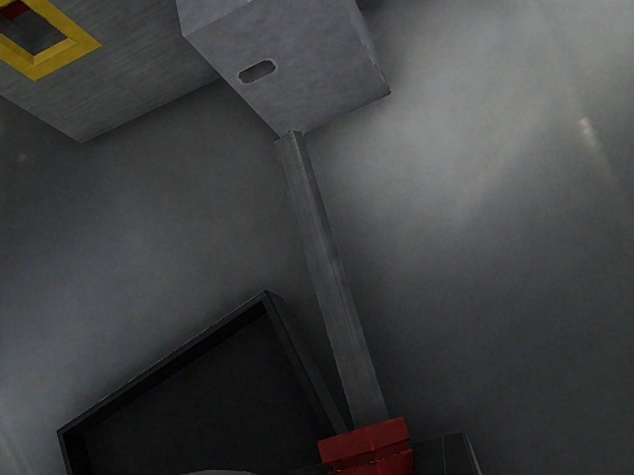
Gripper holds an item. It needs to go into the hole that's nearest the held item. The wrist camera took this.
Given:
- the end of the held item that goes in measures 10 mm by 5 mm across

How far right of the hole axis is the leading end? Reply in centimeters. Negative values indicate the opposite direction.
0.38
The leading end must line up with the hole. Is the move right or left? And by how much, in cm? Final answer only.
left, 0.38 cm
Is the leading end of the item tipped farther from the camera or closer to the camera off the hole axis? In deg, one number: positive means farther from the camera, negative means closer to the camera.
-7
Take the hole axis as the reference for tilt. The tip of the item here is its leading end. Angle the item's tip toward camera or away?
away
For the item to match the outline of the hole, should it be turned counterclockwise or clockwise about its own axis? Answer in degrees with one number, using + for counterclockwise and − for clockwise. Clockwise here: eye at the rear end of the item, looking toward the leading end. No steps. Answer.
-25
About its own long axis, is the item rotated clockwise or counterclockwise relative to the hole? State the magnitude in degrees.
counterclockwise, 25°
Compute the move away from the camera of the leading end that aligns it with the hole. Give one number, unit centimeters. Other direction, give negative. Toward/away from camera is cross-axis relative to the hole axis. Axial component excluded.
-0.27
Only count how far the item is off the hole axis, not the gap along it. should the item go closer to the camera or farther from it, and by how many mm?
closer to the camera, 2.7 mm
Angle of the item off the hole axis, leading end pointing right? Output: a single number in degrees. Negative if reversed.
-2
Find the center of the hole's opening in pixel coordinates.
(257, 71)
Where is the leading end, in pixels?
(286, 136)
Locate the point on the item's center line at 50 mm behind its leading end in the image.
(333, 293)
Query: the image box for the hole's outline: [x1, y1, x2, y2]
[238, 59, 275, 83]
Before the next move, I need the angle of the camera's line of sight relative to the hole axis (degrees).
50°
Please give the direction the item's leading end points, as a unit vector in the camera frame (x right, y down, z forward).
[-0.27, -0.91, 0.30]
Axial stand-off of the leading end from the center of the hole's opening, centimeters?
2.39 cm
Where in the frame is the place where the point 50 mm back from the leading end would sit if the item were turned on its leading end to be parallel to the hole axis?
(326, 288)
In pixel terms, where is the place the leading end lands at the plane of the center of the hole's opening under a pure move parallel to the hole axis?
(270, 74)
